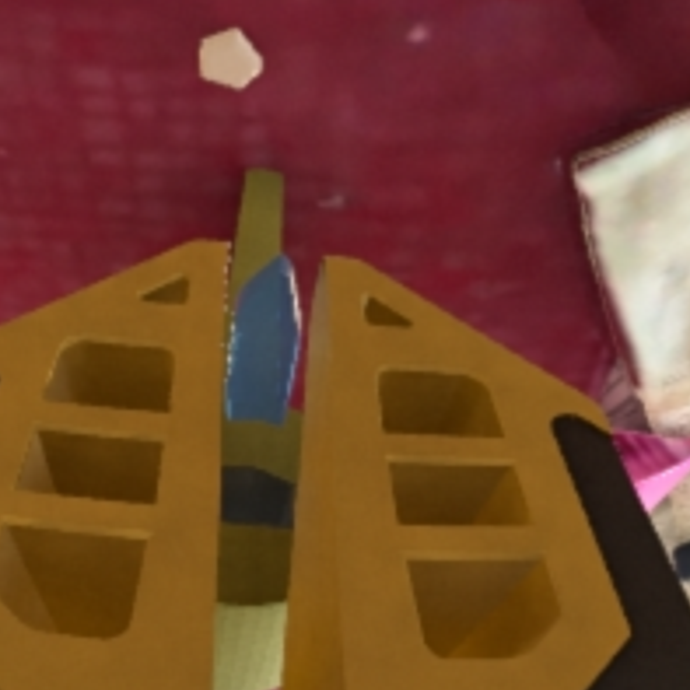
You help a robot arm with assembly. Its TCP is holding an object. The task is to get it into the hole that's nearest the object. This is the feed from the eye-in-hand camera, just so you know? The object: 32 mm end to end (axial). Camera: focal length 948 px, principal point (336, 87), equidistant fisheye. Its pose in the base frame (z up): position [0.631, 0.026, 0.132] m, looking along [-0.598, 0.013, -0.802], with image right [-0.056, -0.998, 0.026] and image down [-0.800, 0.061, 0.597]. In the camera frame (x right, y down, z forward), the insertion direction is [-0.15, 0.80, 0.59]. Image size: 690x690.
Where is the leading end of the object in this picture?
(255, 414)
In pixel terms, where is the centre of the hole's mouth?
(243, 495)
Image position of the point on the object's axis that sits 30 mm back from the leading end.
(274, 274)
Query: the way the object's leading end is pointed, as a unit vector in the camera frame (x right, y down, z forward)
[-0.13, 0.78, 0.61]
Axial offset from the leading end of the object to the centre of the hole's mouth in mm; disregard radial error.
7 mm
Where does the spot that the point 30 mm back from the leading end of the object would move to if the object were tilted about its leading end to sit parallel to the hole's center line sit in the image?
(278, 270)
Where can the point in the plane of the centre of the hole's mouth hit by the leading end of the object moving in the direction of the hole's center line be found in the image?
(251, 439)
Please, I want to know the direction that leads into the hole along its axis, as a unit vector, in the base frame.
[-0.98, 0.20, 0.00]
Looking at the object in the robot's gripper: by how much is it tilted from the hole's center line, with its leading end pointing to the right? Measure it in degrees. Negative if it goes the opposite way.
1
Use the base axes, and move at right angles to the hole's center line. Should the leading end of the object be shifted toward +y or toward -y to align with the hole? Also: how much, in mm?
+y, 1 mm
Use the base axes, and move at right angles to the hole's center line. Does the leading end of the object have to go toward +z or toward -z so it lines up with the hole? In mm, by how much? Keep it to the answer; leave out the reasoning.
+z, 9 mm
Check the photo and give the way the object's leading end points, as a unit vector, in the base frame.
[-0.98, 0.19, -0.03]
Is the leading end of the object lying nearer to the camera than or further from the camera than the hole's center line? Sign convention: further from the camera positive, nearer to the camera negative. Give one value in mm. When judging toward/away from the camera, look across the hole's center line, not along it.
9
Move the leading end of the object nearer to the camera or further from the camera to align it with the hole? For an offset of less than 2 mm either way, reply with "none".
Nearer
